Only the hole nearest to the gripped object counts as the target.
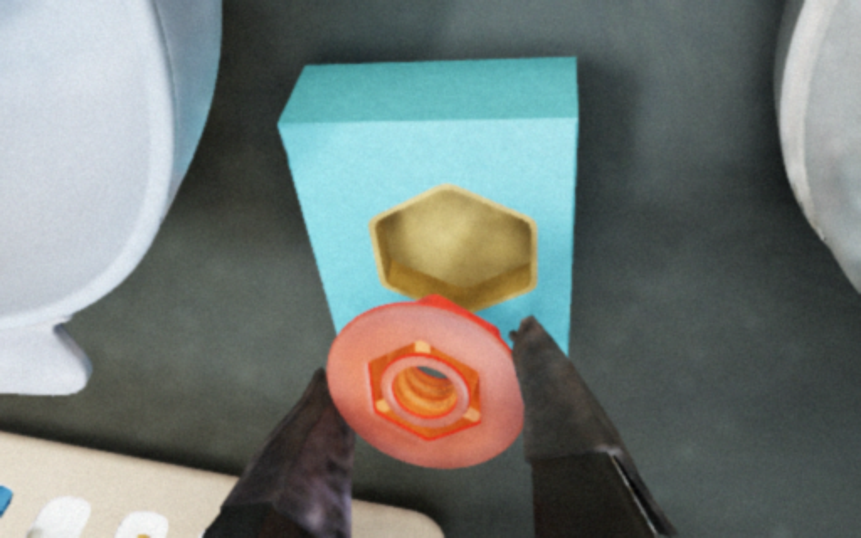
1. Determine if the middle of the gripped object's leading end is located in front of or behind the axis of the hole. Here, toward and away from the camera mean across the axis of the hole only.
Behind
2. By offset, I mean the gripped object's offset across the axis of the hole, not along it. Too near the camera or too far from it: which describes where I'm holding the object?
Too far from it.
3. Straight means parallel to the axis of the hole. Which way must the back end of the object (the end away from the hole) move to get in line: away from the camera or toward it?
Away from the camera
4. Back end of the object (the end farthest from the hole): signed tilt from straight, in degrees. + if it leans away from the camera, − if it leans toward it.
-13°
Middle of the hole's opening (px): (454, 255)
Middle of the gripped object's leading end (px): (438, 353)
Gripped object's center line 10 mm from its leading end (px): (427, 385)
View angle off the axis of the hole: 44°
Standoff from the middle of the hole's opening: 0.0175 m
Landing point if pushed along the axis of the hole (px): (448, 287)
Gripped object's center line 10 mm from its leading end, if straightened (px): (432, 395)
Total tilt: 15°
